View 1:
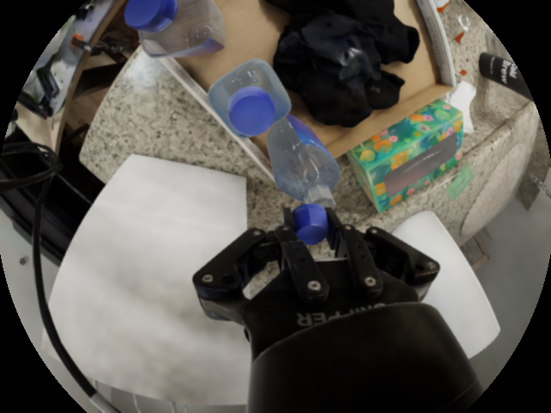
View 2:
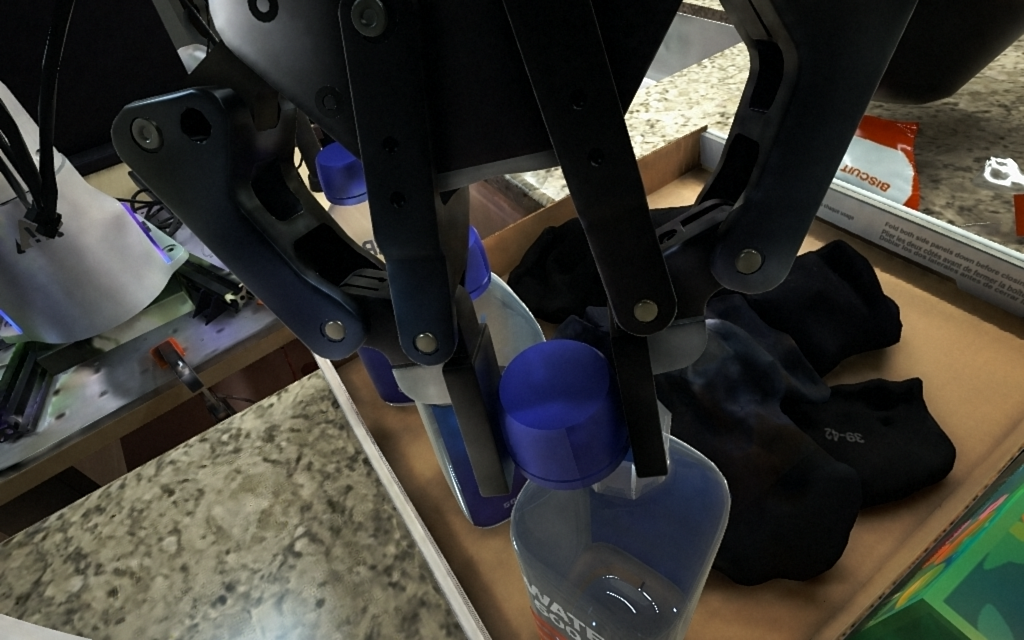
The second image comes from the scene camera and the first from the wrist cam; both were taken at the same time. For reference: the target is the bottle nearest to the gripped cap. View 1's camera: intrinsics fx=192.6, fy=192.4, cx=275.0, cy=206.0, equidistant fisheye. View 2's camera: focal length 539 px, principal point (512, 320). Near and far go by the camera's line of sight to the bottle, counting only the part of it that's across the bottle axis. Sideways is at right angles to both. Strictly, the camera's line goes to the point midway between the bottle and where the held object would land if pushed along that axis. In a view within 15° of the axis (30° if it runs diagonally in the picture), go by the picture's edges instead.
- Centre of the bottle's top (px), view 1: (322, 207)
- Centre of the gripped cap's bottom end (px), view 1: (308, 216)
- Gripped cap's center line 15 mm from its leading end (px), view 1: (310, 229)
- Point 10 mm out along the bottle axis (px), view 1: (325, 215)
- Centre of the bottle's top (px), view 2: (621, 422)
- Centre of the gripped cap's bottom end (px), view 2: (568, 433)
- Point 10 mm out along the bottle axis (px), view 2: (621, 400)
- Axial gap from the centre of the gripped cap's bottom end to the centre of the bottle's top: 4.5 mm
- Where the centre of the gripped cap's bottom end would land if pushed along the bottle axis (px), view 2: (570, 442)
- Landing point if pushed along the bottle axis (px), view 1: (306, 212)
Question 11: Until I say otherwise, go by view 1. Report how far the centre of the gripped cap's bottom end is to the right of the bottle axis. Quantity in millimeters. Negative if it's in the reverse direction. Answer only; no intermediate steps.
-14.5
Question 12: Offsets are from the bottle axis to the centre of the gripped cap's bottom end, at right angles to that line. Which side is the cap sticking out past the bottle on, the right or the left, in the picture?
left
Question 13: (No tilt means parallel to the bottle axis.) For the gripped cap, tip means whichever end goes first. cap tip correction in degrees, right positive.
-5
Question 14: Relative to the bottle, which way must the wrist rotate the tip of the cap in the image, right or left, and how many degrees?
Left, 5 degrees
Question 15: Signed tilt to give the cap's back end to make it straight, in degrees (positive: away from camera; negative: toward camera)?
+2°
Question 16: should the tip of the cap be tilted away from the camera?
no
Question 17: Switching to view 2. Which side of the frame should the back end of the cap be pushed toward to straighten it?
Right
